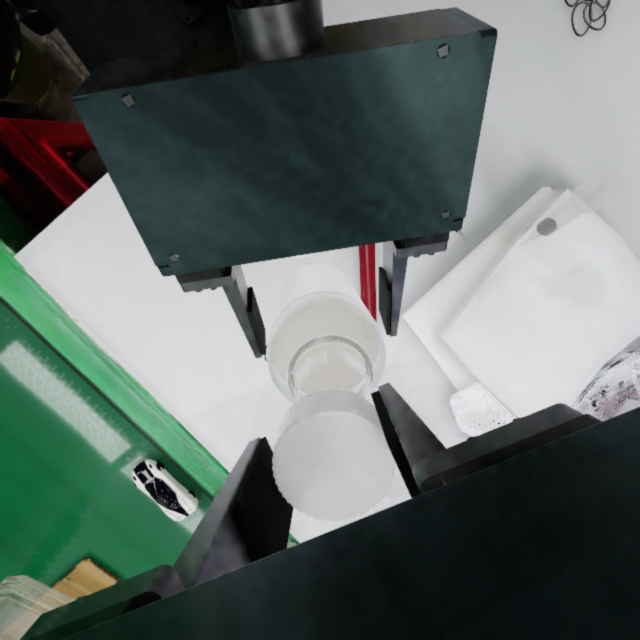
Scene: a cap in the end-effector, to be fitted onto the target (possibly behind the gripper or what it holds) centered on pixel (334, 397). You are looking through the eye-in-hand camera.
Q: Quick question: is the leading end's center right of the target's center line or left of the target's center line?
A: Left

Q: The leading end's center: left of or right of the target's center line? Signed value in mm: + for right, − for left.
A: -3.2

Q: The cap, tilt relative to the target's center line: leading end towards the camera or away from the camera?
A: Away

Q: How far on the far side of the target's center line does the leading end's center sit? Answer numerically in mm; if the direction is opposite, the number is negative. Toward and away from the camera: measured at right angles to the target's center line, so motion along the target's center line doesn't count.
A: 1.4

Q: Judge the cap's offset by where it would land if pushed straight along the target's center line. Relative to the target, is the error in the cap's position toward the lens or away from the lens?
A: Away from the lens
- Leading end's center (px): [332, 439]
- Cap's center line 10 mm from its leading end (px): [333, 453]
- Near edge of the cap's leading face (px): [324, 387]
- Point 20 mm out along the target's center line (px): [338, 422]
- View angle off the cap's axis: 26 degrees
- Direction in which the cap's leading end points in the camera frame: [0.00, -0.16, 0.99]
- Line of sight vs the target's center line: 27 degrees
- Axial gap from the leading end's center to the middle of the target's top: 28.2 mm
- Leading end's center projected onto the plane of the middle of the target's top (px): [327, 401]
